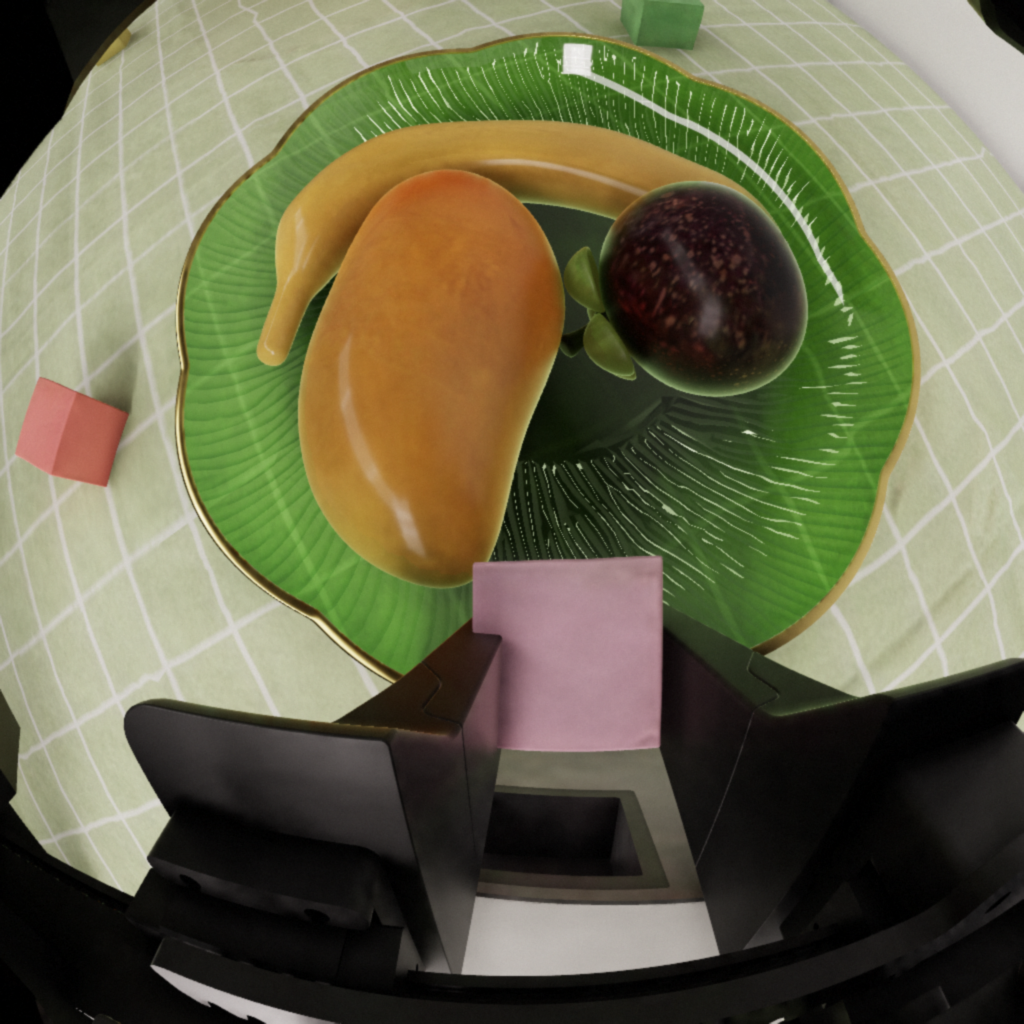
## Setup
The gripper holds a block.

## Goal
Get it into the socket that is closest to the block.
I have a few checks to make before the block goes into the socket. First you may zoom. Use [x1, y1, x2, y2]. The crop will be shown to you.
[370, 490, 840, 960]
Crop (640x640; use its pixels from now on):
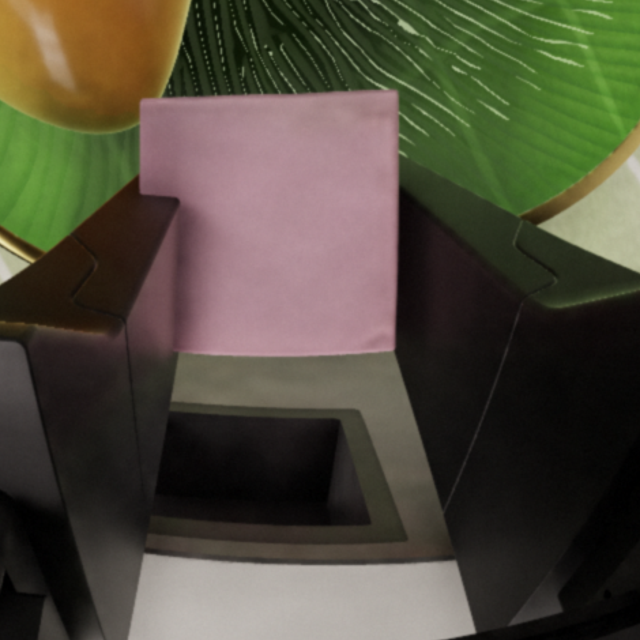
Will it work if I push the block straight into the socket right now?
No. Tilt the block's rear end 6° to the right and 2° nearer to the camera, pivoting on its leading end. Roll it 9° anticlockwise, as seen from its rear end. Shift the block 2.8 mm to the left and 2.5 mm nearer to the camera. Then slide it straight in.
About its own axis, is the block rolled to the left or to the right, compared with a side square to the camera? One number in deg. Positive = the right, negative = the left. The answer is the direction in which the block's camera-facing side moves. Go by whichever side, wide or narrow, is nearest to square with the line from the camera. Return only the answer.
-6
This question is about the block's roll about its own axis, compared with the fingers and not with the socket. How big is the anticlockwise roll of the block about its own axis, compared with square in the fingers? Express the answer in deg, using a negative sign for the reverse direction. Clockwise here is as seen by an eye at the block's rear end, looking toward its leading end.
-12
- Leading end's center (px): [279, 322]
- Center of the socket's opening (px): [245, 461]
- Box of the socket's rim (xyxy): [115, 406, 373, 526]
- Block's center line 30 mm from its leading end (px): [277, 126]
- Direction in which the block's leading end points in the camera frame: [0.02, 0.99, -0.15]
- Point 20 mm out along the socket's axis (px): [258, 348]
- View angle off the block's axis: 74°
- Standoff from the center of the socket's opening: 23.7 mm
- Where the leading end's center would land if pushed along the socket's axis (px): [264, 456]
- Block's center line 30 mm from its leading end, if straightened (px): [297, 126]
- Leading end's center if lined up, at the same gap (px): [260, 325]
